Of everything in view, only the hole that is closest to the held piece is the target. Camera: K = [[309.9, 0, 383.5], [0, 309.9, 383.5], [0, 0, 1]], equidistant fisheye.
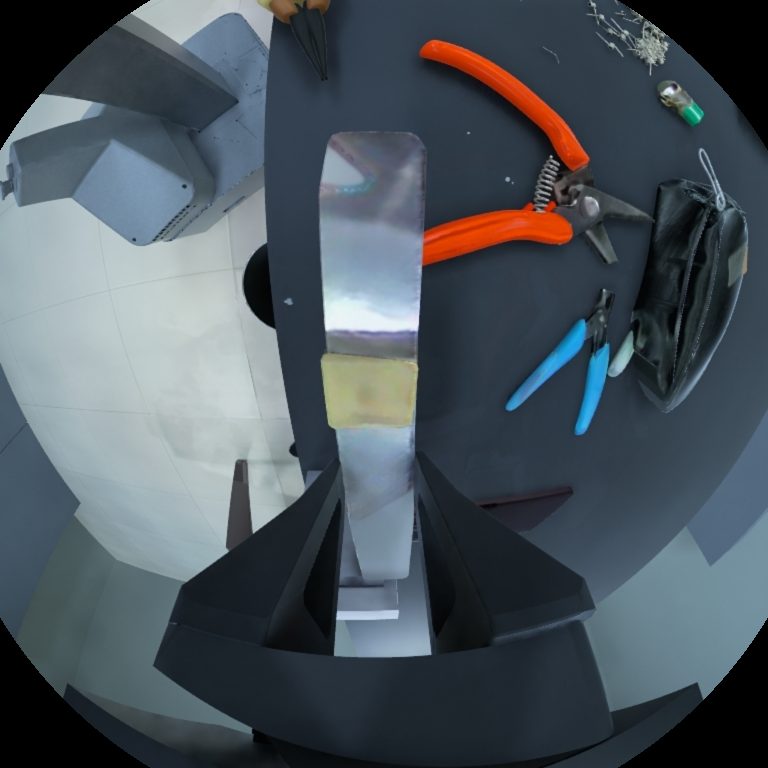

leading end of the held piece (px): x=384, y=577
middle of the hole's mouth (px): x=358, y=582
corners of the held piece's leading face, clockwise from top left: x=364, y=574, x=404, y=573, x=405, y=579, x=364, y=580
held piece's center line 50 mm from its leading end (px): x=382, y=527
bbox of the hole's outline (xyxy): [332, 575, 384, 587]
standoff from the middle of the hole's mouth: 2 mm
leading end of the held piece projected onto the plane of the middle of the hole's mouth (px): x=384, y=578
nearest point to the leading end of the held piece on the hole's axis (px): x=357, y=580
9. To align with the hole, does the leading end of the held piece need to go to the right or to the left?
left
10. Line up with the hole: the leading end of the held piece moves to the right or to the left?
left
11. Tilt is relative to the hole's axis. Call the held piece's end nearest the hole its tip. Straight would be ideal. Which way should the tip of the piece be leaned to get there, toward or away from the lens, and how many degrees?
Away from the lens, 4°
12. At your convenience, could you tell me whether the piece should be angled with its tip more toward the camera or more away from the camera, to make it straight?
Away
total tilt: 4°
